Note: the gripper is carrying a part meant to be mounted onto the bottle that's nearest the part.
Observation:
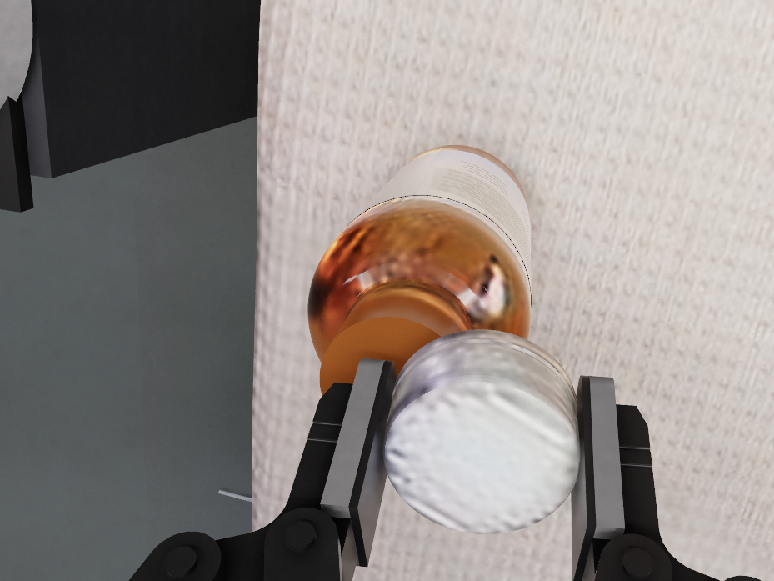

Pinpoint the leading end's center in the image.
[484, 409]
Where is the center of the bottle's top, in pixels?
[392, 386]
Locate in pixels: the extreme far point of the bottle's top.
[375, 448]
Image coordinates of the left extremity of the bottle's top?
[320, 364]
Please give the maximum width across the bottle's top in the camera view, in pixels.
151
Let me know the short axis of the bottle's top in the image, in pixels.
132
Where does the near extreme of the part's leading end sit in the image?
[511, 332]
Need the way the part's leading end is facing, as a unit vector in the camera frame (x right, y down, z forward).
[0.06, -0.49, 0.87]
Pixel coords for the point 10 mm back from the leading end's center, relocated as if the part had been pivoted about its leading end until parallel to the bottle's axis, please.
[480, 432]
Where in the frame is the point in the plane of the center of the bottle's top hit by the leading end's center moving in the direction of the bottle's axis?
[486, 398]
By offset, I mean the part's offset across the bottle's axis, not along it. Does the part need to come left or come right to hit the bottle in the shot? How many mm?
Left, 21 mm
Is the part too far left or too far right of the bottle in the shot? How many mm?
Right, 21 mm
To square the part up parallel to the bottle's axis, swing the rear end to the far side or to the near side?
near side
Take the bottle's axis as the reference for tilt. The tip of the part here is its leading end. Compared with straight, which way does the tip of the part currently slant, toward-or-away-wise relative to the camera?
Toward the camera
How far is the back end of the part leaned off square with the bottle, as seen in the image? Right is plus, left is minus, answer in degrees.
3.0°
